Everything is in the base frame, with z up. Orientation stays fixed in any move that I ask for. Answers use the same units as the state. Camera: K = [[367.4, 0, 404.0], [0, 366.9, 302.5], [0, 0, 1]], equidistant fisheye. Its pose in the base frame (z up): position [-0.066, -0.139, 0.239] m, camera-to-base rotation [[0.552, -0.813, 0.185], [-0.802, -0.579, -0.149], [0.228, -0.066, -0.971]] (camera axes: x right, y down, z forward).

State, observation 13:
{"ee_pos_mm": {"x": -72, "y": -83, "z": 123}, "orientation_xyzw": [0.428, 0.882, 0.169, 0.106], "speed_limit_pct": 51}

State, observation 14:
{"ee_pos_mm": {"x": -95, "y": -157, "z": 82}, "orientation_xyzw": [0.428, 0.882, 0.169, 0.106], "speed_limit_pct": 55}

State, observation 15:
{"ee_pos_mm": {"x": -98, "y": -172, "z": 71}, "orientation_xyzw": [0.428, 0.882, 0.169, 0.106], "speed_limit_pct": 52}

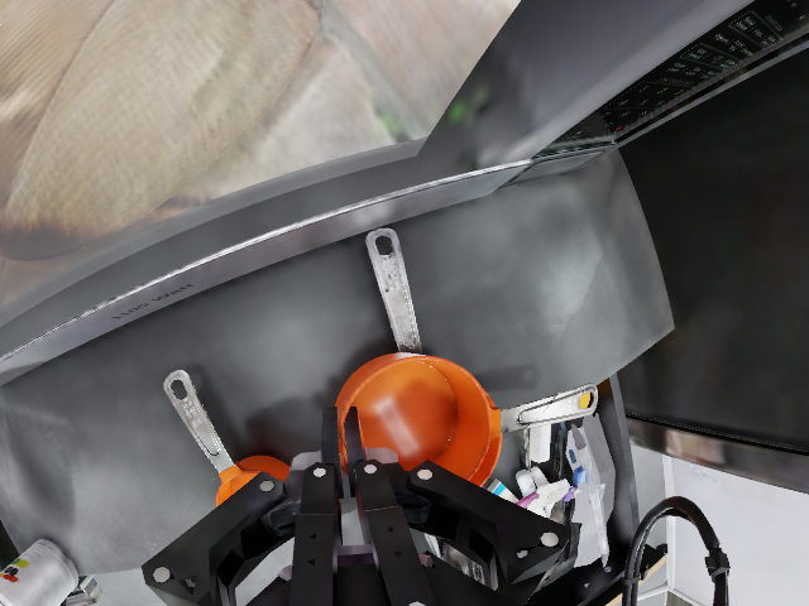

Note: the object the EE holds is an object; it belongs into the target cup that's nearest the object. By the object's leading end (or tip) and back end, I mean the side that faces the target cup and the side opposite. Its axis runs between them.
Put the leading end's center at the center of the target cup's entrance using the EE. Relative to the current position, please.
{"x": -5, "y": -28, "z": -5}

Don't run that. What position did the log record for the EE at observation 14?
{"x": -95, "y": -157, "z": 82}
